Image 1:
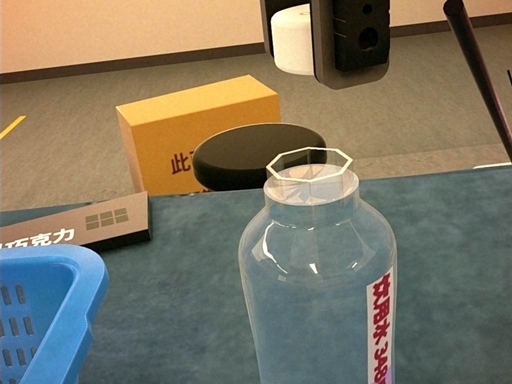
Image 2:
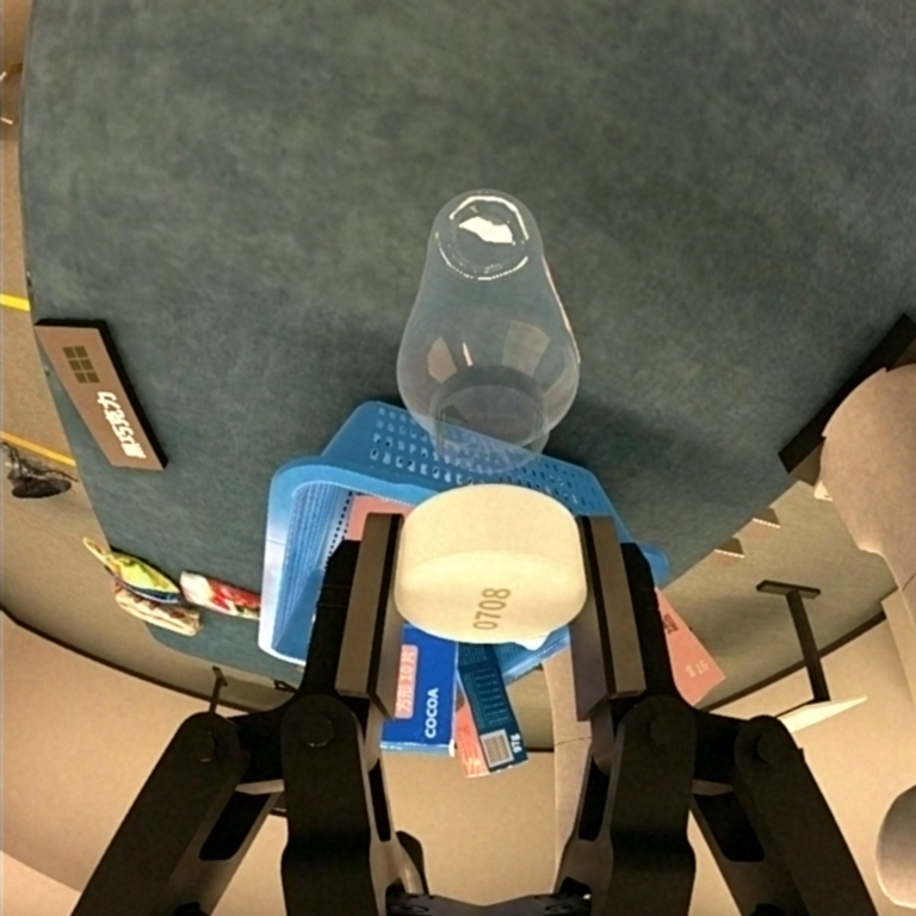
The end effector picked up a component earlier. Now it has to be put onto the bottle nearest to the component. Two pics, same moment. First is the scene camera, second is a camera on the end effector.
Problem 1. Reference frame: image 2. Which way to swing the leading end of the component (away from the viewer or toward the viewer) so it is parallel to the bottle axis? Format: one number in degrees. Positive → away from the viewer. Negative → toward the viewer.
0

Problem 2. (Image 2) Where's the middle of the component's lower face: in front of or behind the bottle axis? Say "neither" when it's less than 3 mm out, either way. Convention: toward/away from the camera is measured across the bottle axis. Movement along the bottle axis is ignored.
In front

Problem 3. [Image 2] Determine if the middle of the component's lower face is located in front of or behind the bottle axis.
In front

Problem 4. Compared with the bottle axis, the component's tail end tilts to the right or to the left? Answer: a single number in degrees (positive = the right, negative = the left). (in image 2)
1

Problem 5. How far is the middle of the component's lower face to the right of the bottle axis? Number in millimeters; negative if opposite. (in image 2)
-0.1

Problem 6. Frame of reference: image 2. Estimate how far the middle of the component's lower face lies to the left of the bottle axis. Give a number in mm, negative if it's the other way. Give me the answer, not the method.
0.1
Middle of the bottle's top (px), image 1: (309, 163)
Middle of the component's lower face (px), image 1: (329, 60)
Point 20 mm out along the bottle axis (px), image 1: (304, 109)
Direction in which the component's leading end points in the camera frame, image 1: [0.11, 0.89, 0.44]
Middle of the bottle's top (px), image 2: (489, 452)
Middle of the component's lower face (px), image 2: (489, 537)
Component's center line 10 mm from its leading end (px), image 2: (490, 580)
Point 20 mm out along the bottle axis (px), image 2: (489, 512)
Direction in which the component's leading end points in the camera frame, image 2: [0.03, -0.72, 0.69]
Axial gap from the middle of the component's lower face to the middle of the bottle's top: 34.5 mm
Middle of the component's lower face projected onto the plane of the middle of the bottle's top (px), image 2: (488, 423)
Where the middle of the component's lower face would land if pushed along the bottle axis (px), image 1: (335, 156)

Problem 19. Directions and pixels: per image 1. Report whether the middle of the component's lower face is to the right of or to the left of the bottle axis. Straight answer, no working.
Right
